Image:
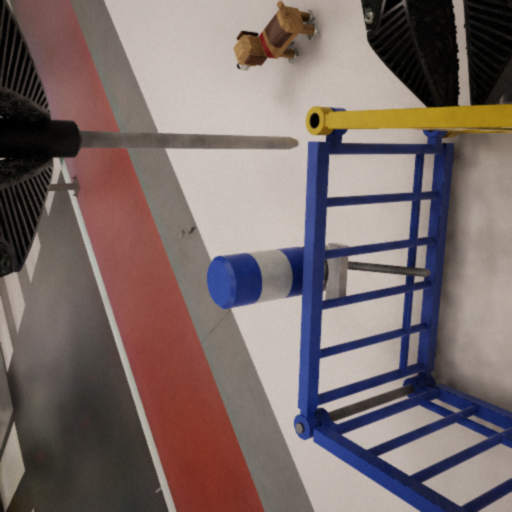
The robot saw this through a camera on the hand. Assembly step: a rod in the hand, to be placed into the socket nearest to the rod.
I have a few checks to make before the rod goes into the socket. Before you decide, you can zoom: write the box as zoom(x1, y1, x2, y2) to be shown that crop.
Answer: zoom(240, 100, 350, 210)
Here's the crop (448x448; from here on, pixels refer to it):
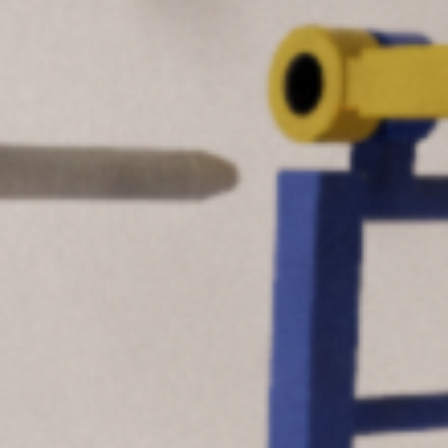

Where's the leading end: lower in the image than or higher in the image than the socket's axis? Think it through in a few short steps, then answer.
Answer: Leading end at (228, 176), socket at (303, 84)
Gap along the axis ≈ 14.0 mm
Pushed straight in, it lands at (319, 177)
Its miss has a component of 92.3 px down in the image
Scale that way ≈ 8.44 px/mm
Offset = 92.3 / 8.44 = 10.9 mm
Answer: lower

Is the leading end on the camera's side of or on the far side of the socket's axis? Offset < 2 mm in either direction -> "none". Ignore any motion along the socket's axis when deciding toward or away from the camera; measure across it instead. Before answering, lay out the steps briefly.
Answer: Leading end at (228, 176), socket at (303, 84)
Gap along the axis ≈ 14.0 mm
Pushed straight in, it lands at (319, 177)
Its miss has a component of 20.5 px towards the camera
Scale that way ≈ 5.41 px/mm
Offset = 20.5 / 5.41 = 3.8 mm
Answer: camera's side

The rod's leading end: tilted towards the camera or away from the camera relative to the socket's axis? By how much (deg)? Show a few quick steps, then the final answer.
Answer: If it were straight, the rod would be seen about 51° from end-on
It's seen about 45° from end-on
Its rear end leans 51 - 45 = 6° towards the camera, so its leading end points away from the camera
Answer: away, 6 degrees

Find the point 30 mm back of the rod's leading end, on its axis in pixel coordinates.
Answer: (33, 172)

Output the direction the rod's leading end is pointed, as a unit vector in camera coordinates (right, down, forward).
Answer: [0.76, -0.11, 0.64]

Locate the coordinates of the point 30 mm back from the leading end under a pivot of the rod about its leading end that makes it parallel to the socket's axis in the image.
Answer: (17, 174)

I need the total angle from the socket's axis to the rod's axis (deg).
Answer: 6 degrees
